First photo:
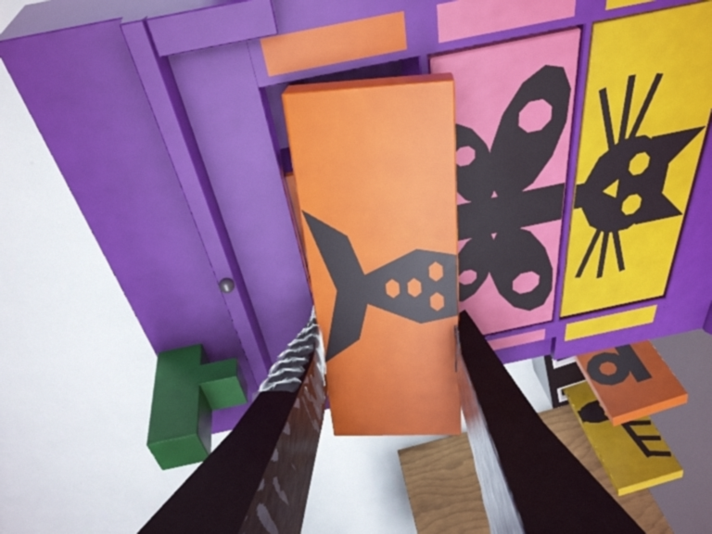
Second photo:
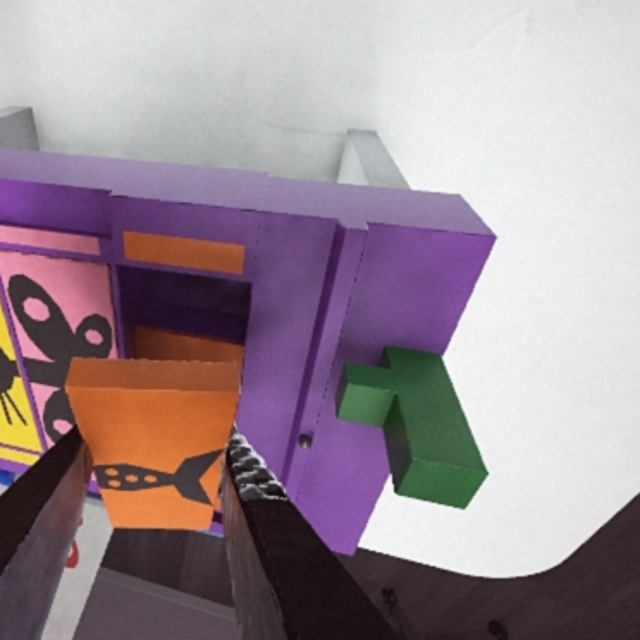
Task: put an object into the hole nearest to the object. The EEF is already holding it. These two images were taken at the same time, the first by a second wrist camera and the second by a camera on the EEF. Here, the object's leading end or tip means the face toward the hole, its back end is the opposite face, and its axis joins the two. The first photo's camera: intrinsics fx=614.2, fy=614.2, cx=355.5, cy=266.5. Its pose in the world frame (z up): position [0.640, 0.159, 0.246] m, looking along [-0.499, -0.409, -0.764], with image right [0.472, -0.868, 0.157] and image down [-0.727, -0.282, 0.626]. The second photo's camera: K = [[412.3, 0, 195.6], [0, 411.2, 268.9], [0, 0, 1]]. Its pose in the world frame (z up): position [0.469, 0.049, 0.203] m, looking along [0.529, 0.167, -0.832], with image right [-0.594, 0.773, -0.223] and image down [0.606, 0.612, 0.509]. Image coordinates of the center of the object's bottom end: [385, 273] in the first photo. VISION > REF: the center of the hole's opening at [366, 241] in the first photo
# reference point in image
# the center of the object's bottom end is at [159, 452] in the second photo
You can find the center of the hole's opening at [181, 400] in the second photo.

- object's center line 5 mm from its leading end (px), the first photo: [384, 284]
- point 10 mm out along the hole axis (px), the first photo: [373, 265]
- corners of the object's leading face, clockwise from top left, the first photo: [287, 85], [452, 71], [459, 417], [336, 418]
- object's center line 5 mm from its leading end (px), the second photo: [158, 471]
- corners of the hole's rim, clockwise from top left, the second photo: [115, 263], [253, 282], [229, 498], [136, 476]
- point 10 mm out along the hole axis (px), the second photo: [173, 427]
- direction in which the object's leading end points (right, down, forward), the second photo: [0.01, -0.69, 0.73]
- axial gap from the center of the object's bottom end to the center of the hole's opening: 17.1 mm
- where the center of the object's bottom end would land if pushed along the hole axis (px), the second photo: [175, 405]
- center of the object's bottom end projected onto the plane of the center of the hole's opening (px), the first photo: [372, 232]
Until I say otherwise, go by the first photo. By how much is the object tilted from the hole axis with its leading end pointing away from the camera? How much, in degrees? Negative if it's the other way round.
13.2
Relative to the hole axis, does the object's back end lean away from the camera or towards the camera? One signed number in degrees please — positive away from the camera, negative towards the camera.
-13.2
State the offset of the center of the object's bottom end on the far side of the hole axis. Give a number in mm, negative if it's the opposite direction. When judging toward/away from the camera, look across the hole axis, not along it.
-2.6
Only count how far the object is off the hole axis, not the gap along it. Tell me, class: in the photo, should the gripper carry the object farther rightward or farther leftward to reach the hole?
It should carry it farther leftward.
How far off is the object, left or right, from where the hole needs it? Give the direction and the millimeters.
2.2 mm right
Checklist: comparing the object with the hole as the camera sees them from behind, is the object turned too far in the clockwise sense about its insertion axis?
Yes
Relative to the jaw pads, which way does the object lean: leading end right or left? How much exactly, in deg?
right, 0.7°
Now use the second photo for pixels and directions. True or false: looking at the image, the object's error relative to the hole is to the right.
False
